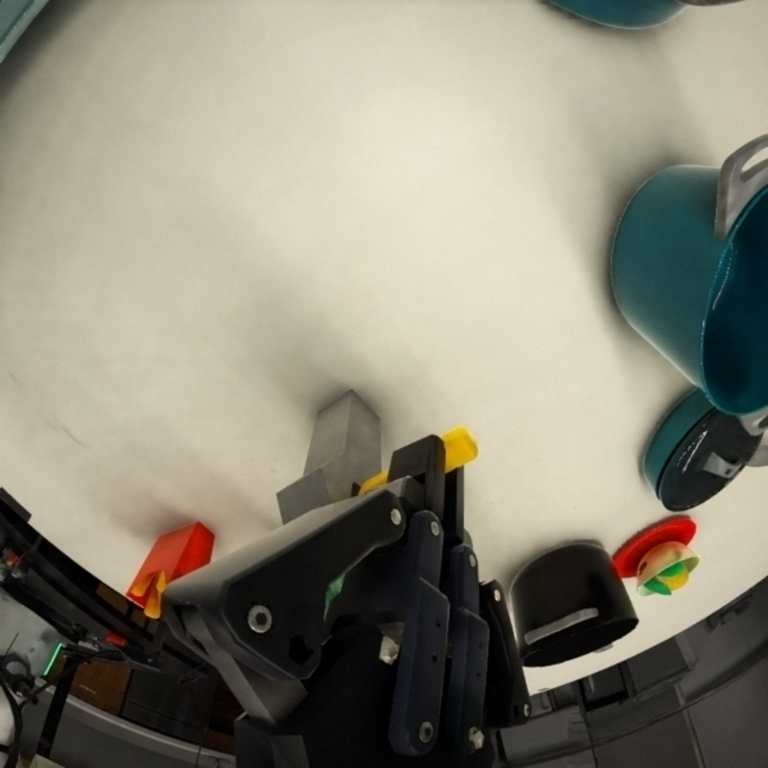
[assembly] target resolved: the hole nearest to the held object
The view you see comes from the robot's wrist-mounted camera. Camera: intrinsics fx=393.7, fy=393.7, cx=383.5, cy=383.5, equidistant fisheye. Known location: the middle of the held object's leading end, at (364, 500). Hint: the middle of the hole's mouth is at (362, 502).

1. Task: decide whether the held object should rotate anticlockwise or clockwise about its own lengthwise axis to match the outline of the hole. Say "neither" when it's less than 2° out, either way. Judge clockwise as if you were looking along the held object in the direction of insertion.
anticlockwise
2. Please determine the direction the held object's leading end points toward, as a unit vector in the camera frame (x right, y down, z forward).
[-0.79, 0.54, 0.29]
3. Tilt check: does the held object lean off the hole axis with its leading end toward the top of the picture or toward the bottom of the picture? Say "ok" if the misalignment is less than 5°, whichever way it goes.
ok
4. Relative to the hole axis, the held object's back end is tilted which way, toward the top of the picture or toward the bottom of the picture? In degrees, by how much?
up, 1°
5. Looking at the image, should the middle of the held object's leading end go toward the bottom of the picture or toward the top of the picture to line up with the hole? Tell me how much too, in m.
down, 0.0006 m
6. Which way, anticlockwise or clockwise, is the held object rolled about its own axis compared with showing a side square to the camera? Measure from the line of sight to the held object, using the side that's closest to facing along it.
anticlockwise
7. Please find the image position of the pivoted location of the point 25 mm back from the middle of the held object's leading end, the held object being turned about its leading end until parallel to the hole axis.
(414, 474)
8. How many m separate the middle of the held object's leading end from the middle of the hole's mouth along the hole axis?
0.0016 m
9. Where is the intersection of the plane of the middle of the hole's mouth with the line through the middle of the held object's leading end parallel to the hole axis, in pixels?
(361, 501)
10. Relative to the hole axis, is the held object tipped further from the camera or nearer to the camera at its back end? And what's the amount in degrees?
further, 1°
